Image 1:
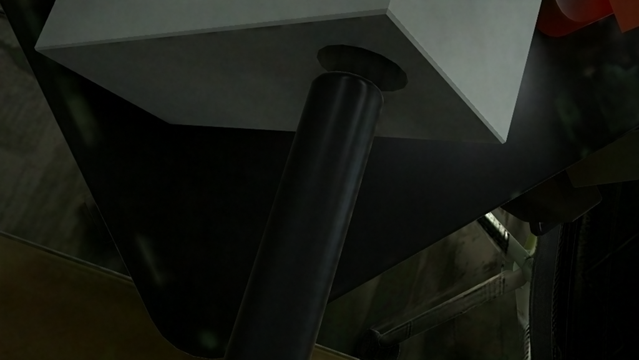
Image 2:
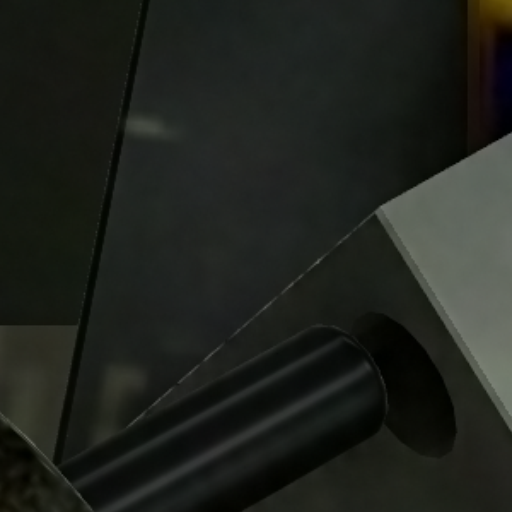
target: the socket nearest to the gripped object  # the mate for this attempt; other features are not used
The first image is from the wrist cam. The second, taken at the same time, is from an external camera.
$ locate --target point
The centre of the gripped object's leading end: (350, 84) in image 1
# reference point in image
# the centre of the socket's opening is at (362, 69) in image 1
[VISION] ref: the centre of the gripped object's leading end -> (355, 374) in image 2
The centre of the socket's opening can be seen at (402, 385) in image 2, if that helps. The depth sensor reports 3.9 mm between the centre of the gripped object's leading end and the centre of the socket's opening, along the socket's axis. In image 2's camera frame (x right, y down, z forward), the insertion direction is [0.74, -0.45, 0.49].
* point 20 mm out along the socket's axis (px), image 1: (321, 195)
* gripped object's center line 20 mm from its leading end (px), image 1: (310, 216)
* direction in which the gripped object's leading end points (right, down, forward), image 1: [0.28, -0.93, 0.24]
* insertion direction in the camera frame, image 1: [0.30, -0.93, 0.21]
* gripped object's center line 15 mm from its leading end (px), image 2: (220, 450)
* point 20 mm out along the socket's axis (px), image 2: (221, 491)
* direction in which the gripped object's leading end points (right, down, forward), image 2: [0.74, -0.43, 0.52]
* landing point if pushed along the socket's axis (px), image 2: (390, 353)
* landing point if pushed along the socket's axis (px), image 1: (358, 59)

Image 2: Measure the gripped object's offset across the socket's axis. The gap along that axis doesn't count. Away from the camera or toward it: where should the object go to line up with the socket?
Away from it

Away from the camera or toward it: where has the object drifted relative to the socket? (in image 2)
Toward it

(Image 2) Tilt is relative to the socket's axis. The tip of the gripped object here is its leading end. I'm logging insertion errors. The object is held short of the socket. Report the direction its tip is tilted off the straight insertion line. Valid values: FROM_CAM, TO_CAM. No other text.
FROM_CAM

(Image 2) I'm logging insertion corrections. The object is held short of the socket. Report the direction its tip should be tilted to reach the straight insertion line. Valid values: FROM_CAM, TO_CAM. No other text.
TO_CAM

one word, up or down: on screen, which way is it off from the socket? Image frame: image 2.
up

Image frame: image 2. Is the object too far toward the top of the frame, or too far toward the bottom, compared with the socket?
Too far toward the top

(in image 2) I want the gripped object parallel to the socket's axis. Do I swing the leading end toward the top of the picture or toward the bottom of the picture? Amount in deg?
1 deg up

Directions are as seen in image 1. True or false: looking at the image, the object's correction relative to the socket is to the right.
True

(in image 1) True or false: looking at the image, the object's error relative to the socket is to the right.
False

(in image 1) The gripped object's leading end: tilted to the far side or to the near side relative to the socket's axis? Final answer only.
far side

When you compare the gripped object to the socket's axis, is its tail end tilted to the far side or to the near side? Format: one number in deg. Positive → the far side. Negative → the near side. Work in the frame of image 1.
-2
